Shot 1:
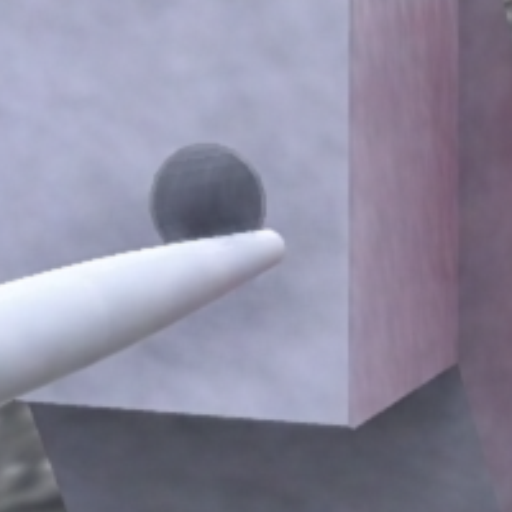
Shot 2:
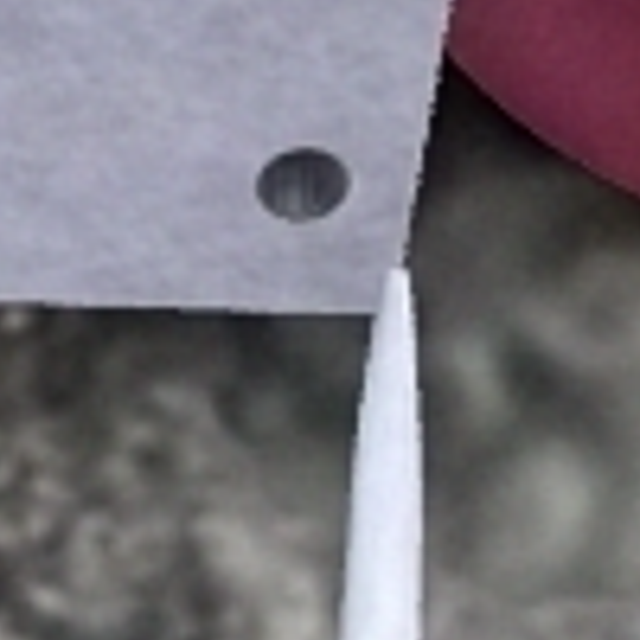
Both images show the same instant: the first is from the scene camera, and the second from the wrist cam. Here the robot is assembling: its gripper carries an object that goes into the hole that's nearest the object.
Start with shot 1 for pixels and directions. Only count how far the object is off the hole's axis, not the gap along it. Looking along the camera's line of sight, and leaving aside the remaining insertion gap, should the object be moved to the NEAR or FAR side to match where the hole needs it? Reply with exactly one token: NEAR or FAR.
FAR
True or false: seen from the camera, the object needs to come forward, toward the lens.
False
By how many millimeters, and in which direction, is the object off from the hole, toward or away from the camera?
6.7 mm toward the camera
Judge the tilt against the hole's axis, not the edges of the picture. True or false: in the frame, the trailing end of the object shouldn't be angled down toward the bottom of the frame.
True
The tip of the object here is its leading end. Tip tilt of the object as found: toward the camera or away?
As found, the tip is tilted 8.4° toward the camera.
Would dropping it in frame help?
No
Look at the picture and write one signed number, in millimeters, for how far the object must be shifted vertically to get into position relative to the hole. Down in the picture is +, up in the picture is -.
-3.9 mm
